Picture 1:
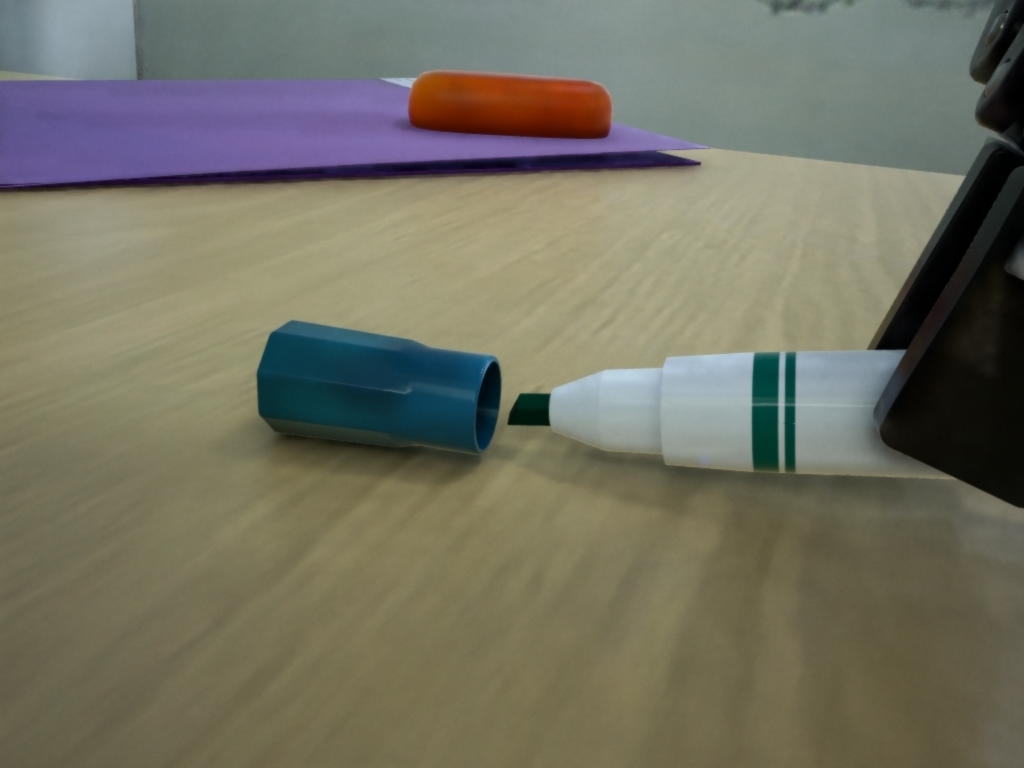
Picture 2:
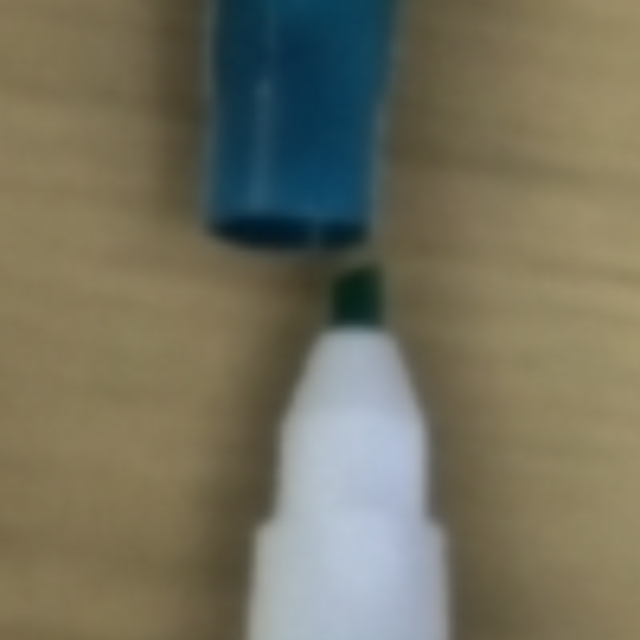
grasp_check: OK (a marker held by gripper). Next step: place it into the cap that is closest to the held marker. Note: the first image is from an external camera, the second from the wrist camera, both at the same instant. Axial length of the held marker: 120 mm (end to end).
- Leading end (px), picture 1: (506, 412)
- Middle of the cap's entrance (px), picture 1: (488, 405)
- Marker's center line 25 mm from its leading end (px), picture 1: (671, 414)
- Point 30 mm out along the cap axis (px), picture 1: (695, 435)
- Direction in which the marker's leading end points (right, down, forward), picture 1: [-0.96, 0.00, 0.26]
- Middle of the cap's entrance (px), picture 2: (288, 233)
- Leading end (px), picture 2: (362, 260)
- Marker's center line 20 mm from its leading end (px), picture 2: (355, 484)
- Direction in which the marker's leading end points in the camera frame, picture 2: [0.04, -0.99, 0.10]
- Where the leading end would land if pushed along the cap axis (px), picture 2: (362, 249)
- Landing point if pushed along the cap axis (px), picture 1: (500, 411)

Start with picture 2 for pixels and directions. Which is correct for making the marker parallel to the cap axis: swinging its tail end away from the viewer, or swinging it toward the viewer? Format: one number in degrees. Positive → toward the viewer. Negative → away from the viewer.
-7

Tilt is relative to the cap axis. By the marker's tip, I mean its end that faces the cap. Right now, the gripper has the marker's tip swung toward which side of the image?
Left

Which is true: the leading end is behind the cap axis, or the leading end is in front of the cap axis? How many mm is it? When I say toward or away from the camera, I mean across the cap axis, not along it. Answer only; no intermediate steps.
4.7 mm behind

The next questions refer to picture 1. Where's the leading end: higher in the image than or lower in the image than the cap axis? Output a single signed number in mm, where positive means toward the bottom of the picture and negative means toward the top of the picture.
+0.7

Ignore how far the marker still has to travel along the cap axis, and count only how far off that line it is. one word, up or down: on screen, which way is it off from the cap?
down
